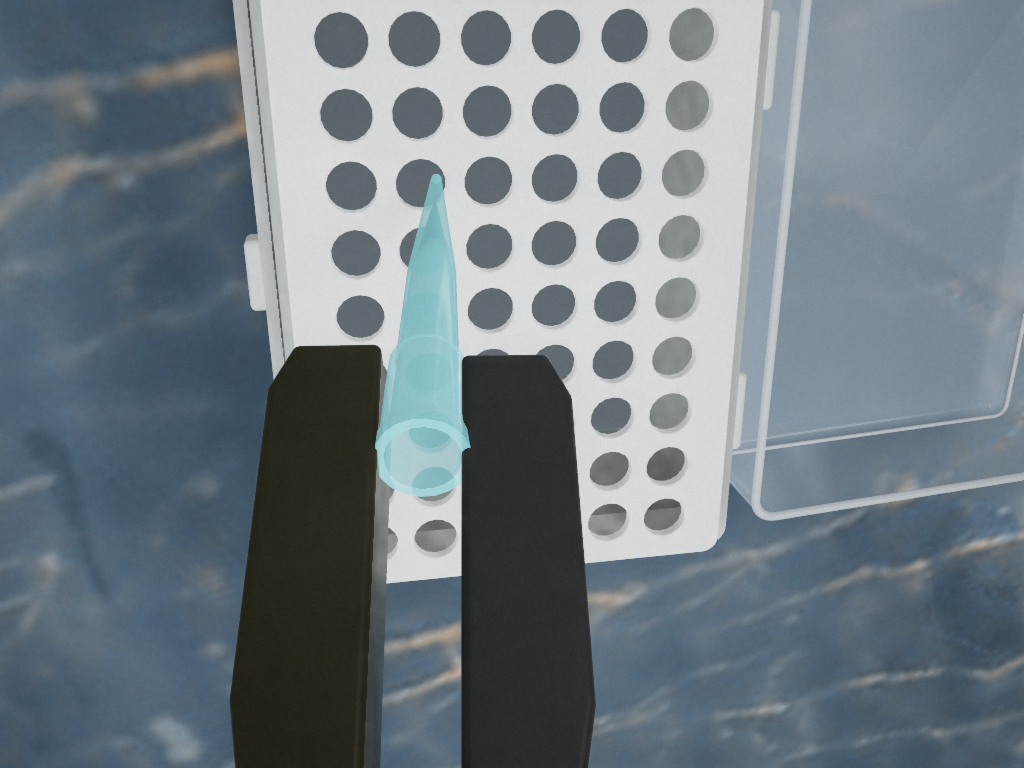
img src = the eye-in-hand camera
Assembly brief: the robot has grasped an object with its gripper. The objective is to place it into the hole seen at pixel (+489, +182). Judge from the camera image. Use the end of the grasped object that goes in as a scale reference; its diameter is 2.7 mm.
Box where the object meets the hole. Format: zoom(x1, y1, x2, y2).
zoom(280, 110, 540, 370)
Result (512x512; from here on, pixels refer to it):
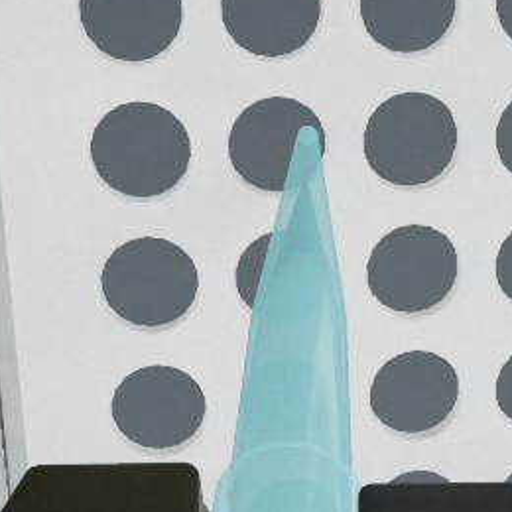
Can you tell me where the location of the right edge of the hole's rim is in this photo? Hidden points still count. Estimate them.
(461, 140)
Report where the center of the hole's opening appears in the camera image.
(412, 142)
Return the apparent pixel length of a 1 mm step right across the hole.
12.6
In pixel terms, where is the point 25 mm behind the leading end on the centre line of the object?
(300, 276)
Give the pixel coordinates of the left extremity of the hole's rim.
(363, 143)
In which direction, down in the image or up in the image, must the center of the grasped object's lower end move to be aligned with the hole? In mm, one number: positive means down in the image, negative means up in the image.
+0.8
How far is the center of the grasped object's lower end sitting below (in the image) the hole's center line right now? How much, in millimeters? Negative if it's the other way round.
-0.8
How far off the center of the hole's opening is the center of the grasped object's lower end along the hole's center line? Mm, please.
Unclear from nearly end-on: roughly 0 to 11 mm. A side view would settle it.
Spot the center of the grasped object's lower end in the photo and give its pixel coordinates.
(307, 135)
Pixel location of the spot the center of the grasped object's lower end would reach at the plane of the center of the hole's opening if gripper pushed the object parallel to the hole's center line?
(307, 134)
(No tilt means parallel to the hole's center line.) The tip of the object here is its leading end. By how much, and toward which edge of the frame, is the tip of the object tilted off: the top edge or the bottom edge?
11° toward the top edge
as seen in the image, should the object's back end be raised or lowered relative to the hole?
it should be raised.
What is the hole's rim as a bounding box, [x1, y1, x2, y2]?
[363, 92, 461, 191]
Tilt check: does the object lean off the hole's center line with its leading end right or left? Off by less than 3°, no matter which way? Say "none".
right
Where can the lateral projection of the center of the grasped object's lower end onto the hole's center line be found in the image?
(413, 142)
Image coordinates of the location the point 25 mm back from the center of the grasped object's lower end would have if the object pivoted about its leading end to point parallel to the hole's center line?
(344, 205)
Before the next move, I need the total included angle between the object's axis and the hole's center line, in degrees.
13
